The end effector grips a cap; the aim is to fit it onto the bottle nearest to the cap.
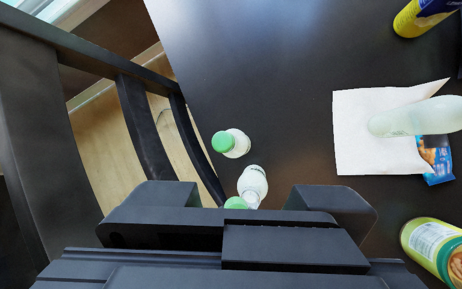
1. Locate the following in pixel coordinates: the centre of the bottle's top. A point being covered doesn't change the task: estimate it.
(249, 203)

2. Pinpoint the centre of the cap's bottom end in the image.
(235, 208)

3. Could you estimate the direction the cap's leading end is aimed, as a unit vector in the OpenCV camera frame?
[0.01, 0.01, 1.00]

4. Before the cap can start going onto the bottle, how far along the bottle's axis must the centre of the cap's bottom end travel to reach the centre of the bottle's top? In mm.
Can't tell exactly at this size: roughly 6 to 23 mm. A closer look would settle it.

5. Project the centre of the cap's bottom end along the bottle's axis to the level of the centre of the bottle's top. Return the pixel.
(237, 205)

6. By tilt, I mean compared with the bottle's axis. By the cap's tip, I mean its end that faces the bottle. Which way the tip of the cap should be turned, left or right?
It should be turned to the right.

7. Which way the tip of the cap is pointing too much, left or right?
It points too much to the left.

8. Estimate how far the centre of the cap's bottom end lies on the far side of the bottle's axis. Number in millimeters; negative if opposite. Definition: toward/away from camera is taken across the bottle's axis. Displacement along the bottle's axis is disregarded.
5.8

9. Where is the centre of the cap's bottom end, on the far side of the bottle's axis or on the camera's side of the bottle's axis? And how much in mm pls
Far side, 5.8 mm
